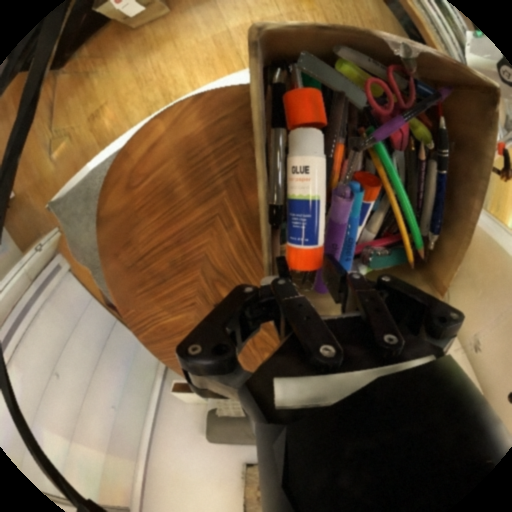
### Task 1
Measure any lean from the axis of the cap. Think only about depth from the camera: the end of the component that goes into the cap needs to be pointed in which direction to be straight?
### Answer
Toward the camera
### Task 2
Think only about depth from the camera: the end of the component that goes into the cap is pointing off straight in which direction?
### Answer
Away from the camera
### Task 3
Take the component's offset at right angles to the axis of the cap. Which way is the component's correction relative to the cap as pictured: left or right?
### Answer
Right
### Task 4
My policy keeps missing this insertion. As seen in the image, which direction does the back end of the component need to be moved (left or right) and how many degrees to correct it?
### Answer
Right, 6.4 degrees
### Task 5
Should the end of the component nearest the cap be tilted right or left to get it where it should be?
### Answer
left
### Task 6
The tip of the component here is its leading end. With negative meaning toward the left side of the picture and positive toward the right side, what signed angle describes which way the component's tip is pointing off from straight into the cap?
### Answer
+6.4°
